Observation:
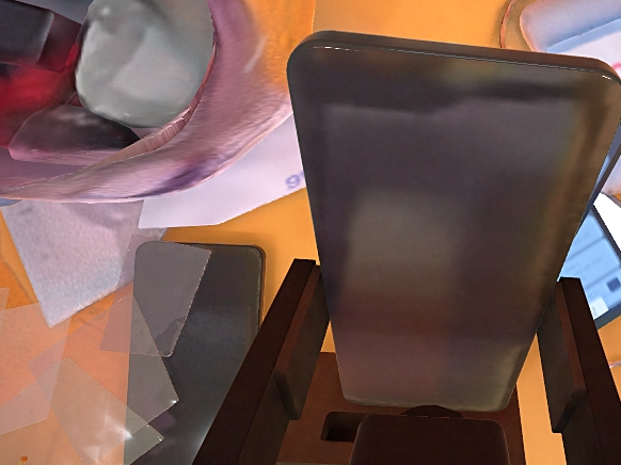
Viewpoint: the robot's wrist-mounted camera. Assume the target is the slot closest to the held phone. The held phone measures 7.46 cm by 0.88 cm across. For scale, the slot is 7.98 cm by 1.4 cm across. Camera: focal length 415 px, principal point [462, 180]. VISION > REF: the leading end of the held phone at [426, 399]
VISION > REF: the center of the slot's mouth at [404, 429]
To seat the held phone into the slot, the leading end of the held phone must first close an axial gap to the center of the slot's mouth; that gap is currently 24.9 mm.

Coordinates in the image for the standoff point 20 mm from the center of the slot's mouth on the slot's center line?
[406, 407]

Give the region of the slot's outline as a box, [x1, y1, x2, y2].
[319, 410, 484, 448]

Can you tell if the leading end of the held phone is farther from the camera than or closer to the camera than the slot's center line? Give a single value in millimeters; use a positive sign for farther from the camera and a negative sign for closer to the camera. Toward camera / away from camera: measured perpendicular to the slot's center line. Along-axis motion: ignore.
+1.7

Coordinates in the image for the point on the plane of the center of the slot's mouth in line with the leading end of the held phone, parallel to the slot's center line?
[422, 427]

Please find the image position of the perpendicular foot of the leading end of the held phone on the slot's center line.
[406, 402]

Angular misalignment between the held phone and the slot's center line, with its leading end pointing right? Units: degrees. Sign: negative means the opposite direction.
+0.5

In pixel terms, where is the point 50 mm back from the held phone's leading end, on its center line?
[431, 344]

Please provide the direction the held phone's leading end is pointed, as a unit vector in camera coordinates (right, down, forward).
[-0.10, 0.77, 0.63]

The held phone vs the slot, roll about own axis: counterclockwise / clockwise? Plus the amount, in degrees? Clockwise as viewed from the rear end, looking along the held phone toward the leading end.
clockwise, 0.5 deg

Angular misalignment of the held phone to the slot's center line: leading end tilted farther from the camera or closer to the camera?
farther

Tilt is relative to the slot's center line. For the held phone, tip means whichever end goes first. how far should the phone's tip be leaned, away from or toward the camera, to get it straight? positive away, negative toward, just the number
-6.4°
